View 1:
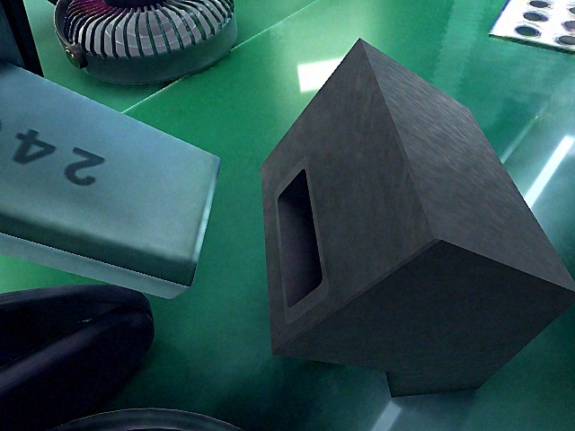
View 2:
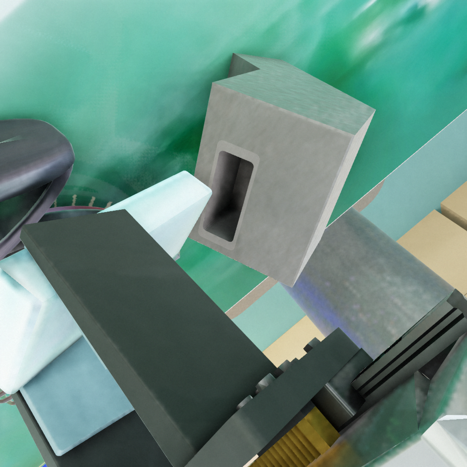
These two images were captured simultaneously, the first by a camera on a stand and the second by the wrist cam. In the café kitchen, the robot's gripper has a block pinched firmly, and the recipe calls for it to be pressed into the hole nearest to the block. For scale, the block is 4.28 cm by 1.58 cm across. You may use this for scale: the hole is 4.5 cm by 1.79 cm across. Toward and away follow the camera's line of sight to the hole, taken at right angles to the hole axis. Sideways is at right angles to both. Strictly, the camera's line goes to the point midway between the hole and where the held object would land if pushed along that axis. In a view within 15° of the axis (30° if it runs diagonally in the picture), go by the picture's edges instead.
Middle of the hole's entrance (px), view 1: [296, 233]
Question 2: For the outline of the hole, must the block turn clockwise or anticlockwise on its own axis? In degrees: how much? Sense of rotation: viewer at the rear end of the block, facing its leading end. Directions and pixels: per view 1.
14° anticlockwise
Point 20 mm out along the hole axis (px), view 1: [240, 215]
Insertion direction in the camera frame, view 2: [0.42, -0.42, 0.80]
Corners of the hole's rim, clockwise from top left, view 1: [304, 166], [323, 282], [287, 310], [277, 197]
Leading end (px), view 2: [179, 217]
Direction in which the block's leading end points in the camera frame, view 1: [0.83, 0.35, 0.43]
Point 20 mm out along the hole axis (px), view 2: [206, 214]
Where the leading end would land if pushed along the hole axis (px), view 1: [283, 250]
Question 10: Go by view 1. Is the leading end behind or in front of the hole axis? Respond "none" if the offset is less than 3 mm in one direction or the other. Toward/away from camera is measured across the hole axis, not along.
Behind
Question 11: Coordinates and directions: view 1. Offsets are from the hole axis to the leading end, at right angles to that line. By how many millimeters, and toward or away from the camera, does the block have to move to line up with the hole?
5 mm toward the camera.
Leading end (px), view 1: [200, 226]
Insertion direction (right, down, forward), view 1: [0.84, 0.29, 0.46]
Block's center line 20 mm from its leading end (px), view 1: [132, 202]
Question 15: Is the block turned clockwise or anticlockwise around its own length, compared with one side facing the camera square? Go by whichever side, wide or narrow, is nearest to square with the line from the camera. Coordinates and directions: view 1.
Anticlockwise
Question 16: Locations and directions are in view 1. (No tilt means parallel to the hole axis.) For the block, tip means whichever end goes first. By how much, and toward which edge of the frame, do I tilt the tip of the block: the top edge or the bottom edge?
4° toward the top edge
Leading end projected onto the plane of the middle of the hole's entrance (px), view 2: [210, 194]
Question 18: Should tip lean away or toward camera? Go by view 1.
away
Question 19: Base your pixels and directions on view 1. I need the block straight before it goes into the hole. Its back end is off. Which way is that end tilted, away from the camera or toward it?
Away from the camera.
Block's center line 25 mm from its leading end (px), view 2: [146, 239]
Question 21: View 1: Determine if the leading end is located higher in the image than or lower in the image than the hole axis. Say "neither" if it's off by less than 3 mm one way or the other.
Lower
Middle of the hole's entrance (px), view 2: [226, 198]
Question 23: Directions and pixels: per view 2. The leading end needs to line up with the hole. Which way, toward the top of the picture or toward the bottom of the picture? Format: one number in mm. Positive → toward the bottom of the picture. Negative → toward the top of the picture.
6
